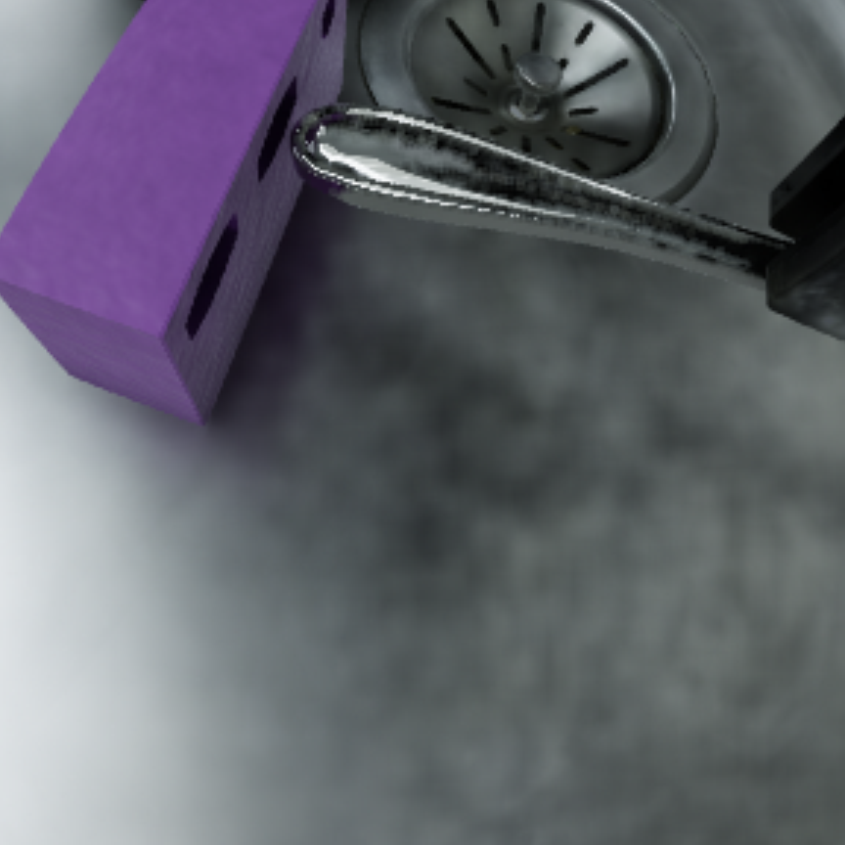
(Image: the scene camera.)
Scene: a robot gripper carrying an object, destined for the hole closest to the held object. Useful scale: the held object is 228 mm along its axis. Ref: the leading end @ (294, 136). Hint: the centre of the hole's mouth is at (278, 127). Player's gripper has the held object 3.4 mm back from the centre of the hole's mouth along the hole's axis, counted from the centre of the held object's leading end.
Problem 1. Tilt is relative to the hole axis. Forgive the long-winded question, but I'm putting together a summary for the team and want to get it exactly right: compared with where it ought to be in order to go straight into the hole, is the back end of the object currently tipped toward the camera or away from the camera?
Toward
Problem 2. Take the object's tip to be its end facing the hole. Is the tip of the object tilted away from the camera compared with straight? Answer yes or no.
yes
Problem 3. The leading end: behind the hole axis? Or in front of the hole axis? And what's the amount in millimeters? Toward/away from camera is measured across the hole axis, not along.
Unclear from this view: somewhere between 9.0 mm in front and 2.0 mm behind. A closer look or another angle would help.
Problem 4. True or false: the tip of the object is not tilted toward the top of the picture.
True
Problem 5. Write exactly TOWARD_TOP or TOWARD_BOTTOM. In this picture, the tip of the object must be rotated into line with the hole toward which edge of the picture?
TOWARD_TOP
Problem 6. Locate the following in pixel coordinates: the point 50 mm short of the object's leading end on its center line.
(554, 201)
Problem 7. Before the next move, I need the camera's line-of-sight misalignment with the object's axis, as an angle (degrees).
70.3°
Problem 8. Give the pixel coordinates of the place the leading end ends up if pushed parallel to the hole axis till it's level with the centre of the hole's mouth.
(277, 132)
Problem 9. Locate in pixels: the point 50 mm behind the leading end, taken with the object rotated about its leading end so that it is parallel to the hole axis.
(548, 208)
